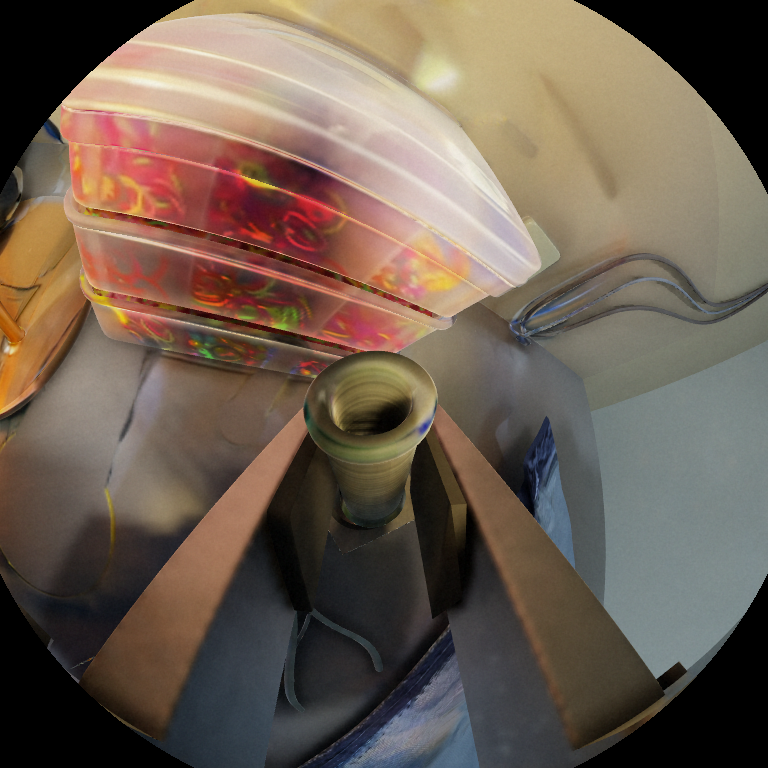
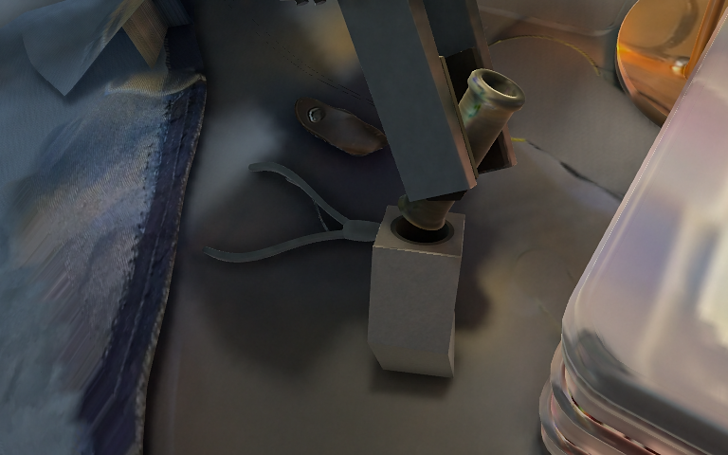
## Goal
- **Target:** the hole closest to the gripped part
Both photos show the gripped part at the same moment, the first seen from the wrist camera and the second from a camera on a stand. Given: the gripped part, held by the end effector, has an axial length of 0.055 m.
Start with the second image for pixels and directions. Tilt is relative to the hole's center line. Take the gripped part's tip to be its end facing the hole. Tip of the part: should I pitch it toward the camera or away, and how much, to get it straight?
Toward, 8.0°

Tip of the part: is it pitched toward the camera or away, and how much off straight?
Away, 8.0°

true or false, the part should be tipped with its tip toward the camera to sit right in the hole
true

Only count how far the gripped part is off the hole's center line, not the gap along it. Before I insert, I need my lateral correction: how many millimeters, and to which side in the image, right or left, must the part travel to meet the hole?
0.9 mm, right

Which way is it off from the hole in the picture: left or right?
Left

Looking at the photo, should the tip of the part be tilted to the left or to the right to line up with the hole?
To the right.

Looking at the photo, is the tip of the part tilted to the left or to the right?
To the left.

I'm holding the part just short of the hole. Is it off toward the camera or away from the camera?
It's off toward the camera.

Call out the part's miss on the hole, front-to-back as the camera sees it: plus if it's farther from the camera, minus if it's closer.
-2.7 mm

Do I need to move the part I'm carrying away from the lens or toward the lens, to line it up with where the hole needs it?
I need to move it away from the lens.
